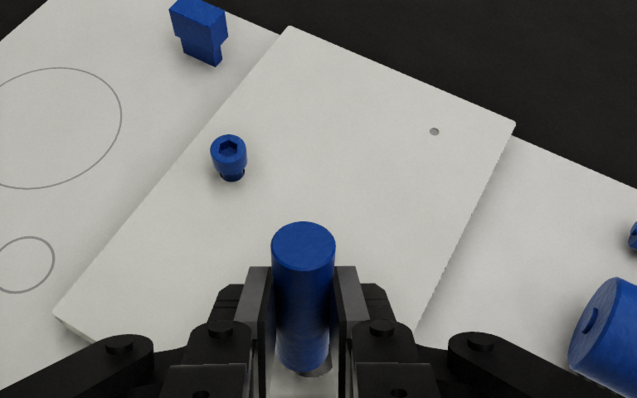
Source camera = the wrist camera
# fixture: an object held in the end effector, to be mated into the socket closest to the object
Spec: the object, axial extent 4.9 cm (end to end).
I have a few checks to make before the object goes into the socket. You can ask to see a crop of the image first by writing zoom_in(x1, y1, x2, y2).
zoom_in(210, 158, 450, 398)
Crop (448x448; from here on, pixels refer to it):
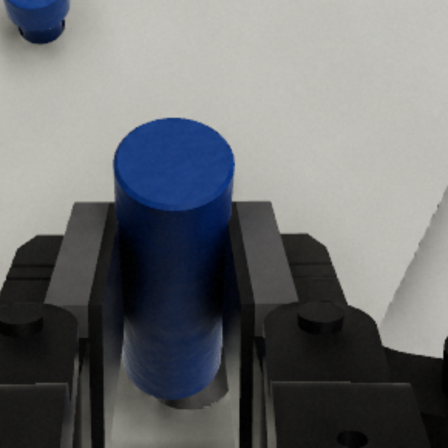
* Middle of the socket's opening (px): (188, 357)
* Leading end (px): (171, 356)
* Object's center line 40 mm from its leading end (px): (173, 200)
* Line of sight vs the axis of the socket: 16.1°
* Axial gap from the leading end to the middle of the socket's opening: 6 mm
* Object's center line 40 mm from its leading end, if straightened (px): (171, 268)
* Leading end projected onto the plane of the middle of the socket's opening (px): (171, 366)
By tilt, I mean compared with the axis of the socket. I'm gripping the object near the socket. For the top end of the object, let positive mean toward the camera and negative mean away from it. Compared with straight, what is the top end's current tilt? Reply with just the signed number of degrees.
-14.6
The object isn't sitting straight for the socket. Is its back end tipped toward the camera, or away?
Away
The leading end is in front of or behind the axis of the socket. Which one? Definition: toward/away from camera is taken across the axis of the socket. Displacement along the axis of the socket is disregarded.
In front
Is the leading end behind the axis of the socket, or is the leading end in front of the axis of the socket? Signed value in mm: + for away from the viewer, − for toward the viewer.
-2
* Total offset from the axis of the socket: 3 mm
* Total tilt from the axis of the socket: 14.6°
